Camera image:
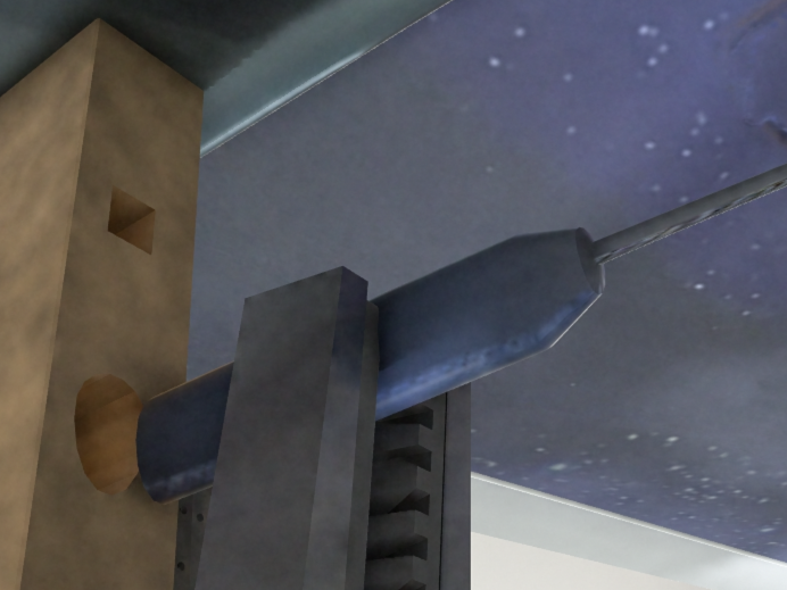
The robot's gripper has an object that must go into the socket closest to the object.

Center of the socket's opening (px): x=110, y=432
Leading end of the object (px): x=159, y=451
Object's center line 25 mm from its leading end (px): x=328, y=380
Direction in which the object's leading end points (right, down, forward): [-0.73, 0.38, 0.56]
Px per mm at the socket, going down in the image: 9.3
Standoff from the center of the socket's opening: 1 mm

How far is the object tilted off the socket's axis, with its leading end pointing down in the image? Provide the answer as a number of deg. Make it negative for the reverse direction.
-0.4

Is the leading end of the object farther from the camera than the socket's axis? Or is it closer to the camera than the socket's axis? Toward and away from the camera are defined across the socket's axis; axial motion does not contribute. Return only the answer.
Farther

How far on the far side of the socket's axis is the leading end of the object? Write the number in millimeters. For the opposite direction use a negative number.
+5

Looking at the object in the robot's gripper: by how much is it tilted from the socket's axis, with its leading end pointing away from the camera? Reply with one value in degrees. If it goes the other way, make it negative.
+0.9
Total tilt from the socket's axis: 1.0°
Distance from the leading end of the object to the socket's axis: 6 mm
